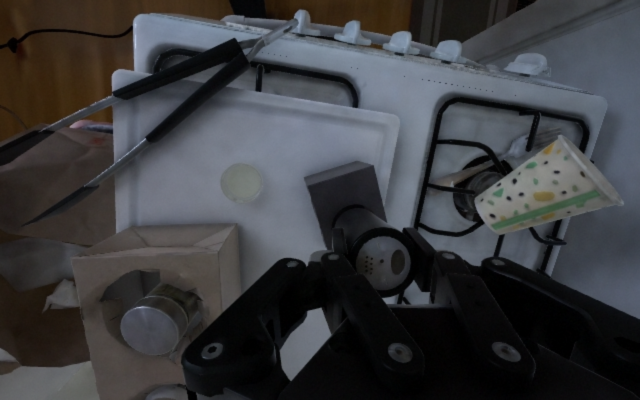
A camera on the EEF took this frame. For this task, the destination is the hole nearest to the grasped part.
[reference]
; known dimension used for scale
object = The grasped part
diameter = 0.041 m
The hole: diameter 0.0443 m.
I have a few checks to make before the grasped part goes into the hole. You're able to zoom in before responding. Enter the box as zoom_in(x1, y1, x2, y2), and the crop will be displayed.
zoom_in(300, 140, 490, 330)
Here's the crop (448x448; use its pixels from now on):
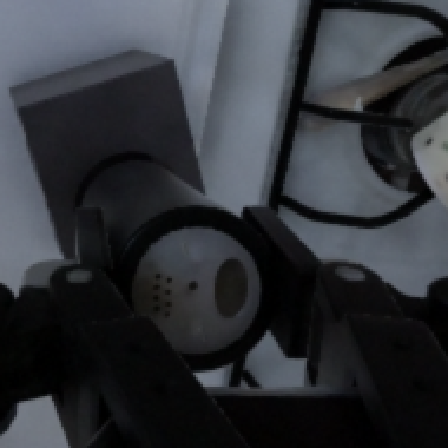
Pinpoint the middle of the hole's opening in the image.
(129, 206)
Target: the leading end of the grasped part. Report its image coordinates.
(135, 214)
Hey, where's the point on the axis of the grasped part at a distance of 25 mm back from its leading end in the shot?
(145, 229)
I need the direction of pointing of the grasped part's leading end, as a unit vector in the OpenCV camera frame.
[0.01, -0.07, 1.00]
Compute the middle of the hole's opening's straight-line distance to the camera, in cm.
24.3 cm
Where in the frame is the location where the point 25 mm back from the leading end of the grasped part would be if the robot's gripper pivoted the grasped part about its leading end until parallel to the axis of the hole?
(155, 240)
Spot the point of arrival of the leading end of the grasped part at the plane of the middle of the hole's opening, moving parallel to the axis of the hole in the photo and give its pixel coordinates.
(126, 202)
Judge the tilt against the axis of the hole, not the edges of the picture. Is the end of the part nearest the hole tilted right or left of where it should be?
right
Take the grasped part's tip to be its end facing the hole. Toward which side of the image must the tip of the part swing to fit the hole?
Left
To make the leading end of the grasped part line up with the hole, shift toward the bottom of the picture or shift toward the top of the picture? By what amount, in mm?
1.5 mm down
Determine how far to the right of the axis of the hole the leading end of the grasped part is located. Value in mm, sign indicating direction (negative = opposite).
-1.4
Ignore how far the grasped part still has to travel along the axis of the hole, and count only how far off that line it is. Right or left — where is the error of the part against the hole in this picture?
Left
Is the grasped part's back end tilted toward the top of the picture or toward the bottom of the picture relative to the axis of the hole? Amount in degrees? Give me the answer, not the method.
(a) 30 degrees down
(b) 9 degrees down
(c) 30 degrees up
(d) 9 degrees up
d
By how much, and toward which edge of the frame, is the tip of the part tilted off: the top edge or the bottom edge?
9° toward the bottom edge
